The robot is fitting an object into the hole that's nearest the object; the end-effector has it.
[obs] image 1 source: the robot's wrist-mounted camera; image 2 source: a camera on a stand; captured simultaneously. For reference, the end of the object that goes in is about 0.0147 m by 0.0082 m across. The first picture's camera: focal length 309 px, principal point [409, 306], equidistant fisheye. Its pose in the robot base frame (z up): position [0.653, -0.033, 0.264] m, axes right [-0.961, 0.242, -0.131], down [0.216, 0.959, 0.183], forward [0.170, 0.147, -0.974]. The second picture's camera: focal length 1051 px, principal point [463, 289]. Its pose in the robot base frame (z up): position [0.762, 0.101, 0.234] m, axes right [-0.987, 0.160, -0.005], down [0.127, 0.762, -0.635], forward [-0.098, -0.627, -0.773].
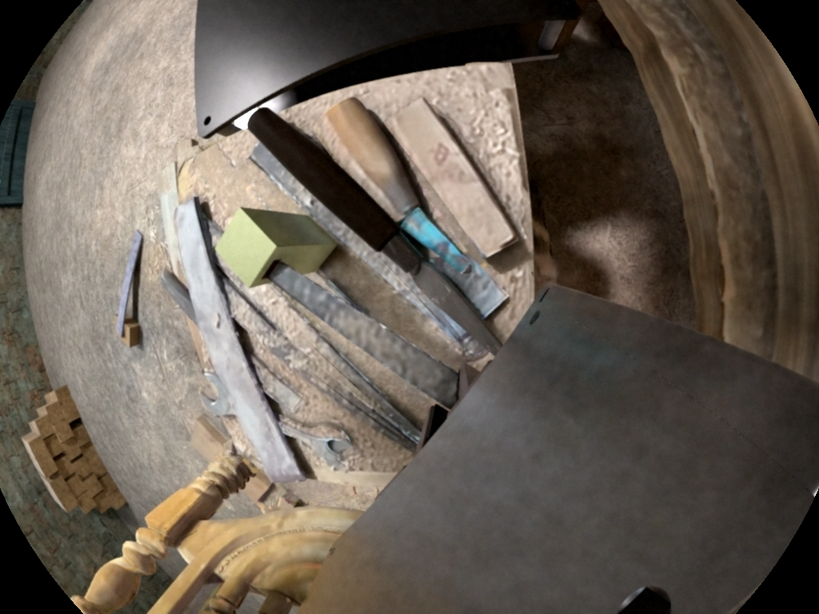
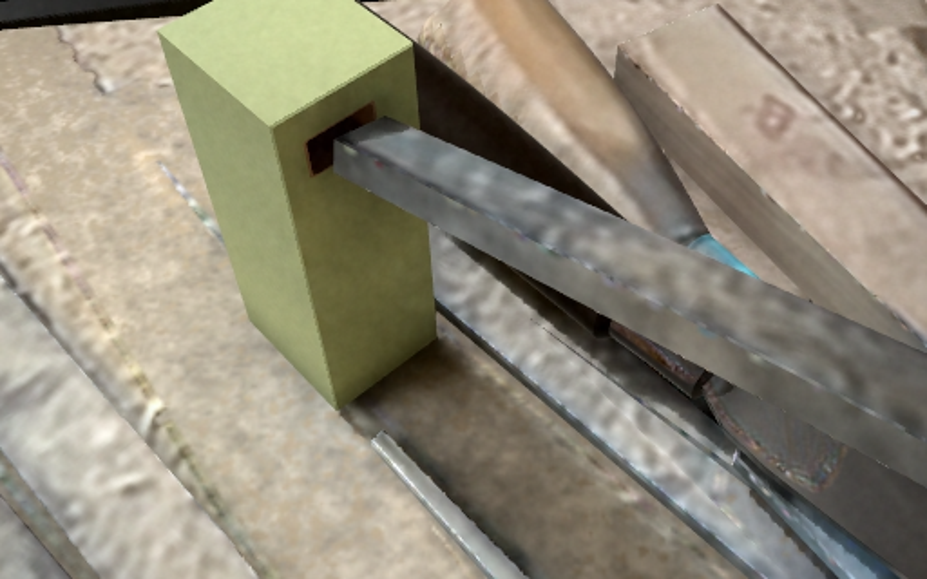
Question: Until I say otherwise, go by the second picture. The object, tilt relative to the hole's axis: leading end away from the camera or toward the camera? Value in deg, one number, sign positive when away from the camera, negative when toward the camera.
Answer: -4
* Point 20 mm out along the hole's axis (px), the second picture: [410, 195]
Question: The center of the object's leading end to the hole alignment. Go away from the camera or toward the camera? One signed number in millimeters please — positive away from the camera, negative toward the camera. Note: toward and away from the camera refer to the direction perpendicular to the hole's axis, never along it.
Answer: -1.0
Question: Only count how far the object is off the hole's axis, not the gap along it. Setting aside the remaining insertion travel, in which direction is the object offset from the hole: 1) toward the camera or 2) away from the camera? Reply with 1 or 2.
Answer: 2
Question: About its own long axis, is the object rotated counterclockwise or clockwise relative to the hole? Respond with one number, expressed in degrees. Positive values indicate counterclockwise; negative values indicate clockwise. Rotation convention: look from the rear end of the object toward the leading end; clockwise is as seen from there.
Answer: -14
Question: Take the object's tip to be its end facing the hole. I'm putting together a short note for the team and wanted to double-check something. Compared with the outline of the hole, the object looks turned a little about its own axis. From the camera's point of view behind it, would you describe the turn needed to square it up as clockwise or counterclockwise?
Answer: Counterclockwise
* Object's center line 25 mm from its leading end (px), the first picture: [305, 290]
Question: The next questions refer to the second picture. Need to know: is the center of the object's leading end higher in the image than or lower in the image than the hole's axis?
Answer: Higher
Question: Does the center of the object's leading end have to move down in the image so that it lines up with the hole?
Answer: Yes
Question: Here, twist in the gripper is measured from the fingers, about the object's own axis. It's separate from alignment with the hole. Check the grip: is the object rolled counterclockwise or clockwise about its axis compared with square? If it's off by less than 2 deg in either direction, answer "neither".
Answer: Clockwise
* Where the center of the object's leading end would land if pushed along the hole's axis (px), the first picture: [272, 267]
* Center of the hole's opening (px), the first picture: [271, 269]
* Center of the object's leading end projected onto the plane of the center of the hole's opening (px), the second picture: [349, 136]
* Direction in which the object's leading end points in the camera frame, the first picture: [-0.84, -0.54, 0.05]
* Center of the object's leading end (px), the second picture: [356, 142]
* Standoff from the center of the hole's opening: 2.3 mm
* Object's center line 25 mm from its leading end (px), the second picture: [462, 193]
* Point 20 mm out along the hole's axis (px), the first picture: [292, 291]
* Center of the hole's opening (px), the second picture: [342, 139]
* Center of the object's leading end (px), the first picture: [275, 269]
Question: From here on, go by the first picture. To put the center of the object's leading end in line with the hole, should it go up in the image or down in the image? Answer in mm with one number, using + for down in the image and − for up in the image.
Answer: 1.6
